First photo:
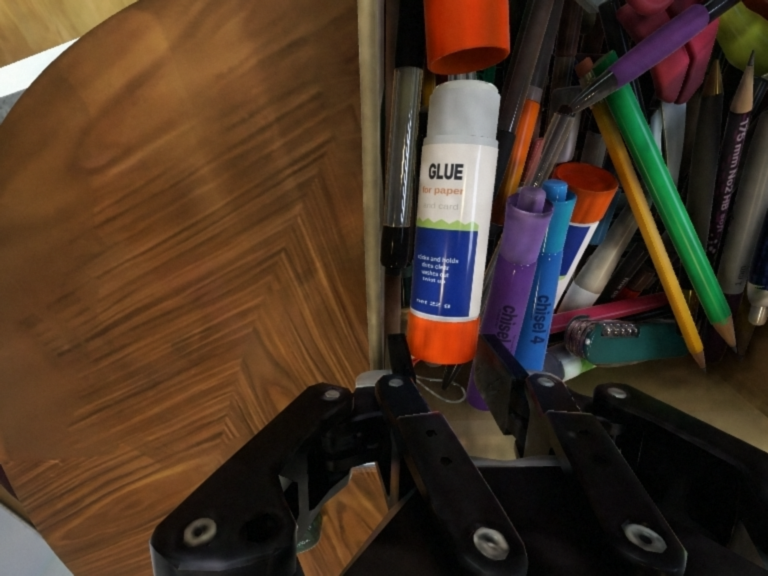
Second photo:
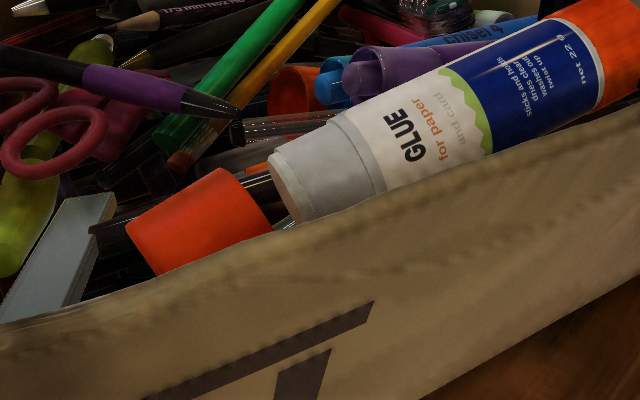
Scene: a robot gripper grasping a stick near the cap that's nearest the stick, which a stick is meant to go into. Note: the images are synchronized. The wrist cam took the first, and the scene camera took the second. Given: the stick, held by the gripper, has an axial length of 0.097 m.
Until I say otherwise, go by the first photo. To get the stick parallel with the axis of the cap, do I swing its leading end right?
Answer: no
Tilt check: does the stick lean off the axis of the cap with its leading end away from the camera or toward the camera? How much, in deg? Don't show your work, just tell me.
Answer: away, 3°
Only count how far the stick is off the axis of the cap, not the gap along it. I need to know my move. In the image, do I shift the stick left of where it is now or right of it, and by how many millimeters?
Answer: Right of it, 1.5 mm
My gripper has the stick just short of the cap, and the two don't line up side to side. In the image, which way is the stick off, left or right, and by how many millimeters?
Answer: Left, 1.5 mm
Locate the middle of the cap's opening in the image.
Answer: (468, 61)
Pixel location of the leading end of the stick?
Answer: (465, 88)
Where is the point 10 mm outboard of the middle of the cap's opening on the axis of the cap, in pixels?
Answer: (470, 92)
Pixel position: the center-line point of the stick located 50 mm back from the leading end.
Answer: (453, 233)
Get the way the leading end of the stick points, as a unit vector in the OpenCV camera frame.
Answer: [0.05, -0.98, -0.17]
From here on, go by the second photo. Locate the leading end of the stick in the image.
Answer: (286, 200)
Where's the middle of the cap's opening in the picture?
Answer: (253, 216)
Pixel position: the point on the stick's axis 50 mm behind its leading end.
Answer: (465, 107)
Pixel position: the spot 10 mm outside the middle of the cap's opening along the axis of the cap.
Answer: (288, 192)
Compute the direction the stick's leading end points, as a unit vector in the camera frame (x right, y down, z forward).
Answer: [-0.87, 0.46, -0.16]
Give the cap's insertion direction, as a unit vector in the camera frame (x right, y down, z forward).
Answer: [-0.79, 0.55, -0.26]
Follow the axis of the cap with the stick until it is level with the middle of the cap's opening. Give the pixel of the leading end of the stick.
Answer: (256, 220)
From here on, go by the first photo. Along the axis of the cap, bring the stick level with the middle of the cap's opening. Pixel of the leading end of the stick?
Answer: (463, 62)
